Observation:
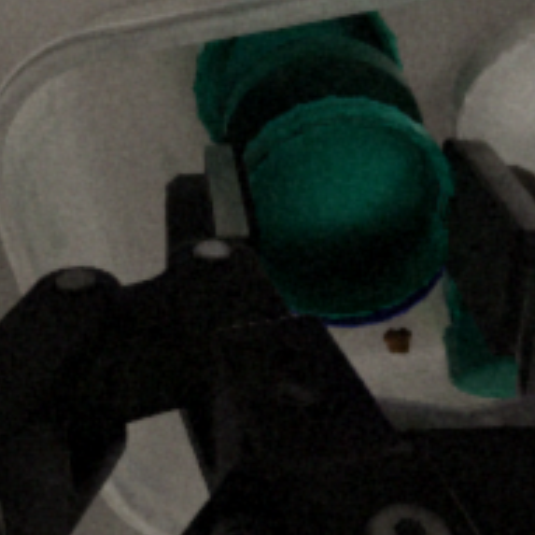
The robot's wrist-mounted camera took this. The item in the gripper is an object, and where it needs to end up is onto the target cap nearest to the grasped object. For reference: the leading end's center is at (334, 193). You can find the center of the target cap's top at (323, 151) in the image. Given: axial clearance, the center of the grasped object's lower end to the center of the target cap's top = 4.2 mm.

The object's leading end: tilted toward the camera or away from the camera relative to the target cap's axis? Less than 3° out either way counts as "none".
none
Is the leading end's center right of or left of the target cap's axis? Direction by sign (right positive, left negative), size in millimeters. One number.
0.7
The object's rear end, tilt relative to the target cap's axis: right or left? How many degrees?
5° right
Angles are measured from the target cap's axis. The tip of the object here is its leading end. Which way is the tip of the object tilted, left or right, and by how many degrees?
Left, 5 degrees
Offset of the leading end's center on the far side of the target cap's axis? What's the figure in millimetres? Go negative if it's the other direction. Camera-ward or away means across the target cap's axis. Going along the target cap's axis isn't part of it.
7.0
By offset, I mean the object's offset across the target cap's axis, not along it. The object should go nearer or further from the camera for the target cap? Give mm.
Nearer, 7.0 mm.
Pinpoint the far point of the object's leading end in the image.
(350, 281)
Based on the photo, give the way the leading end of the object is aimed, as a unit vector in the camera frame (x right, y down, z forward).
[0.00, -0.45, 0.89]
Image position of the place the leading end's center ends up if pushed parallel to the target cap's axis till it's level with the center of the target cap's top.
(333, 182)
